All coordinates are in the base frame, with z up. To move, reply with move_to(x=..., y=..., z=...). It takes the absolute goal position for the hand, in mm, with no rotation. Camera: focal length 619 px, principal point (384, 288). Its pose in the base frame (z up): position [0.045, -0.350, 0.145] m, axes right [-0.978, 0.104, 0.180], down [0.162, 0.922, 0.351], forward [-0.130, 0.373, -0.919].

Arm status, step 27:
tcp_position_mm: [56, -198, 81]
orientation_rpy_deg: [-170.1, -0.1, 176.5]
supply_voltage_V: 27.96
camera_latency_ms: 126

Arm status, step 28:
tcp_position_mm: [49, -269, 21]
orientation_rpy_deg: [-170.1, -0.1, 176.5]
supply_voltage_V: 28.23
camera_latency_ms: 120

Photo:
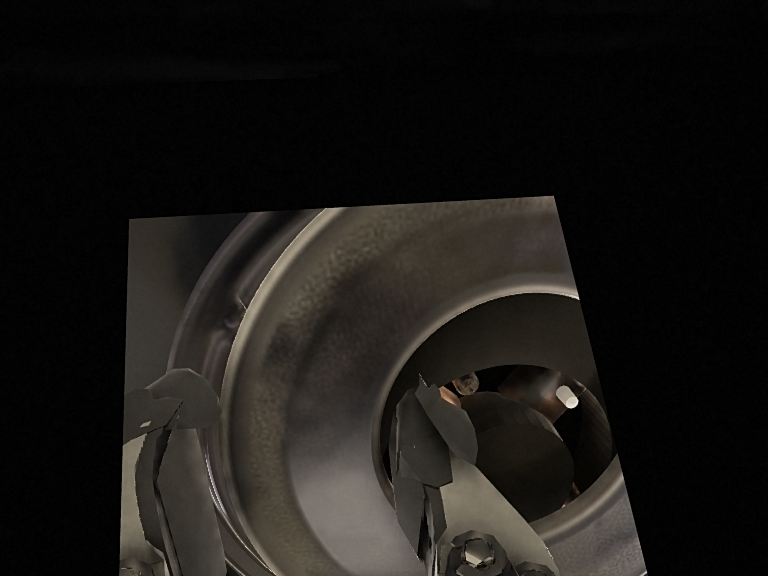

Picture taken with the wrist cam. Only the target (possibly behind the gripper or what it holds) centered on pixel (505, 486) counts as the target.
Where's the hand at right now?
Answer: [49, -269, 21]

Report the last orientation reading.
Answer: [-170.1, -0.1, 176.5]

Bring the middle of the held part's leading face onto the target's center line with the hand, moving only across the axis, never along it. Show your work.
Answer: Now at [49, -269, 21]
Move by [-1, 28, 0]
x: 49 - 1 = 48
y: -269 + 28 = -241
z: 21 + 0 = 21
Final answer: move_to(x=48, y=-241, z=21)

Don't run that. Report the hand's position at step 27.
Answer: [56, -198, 81]
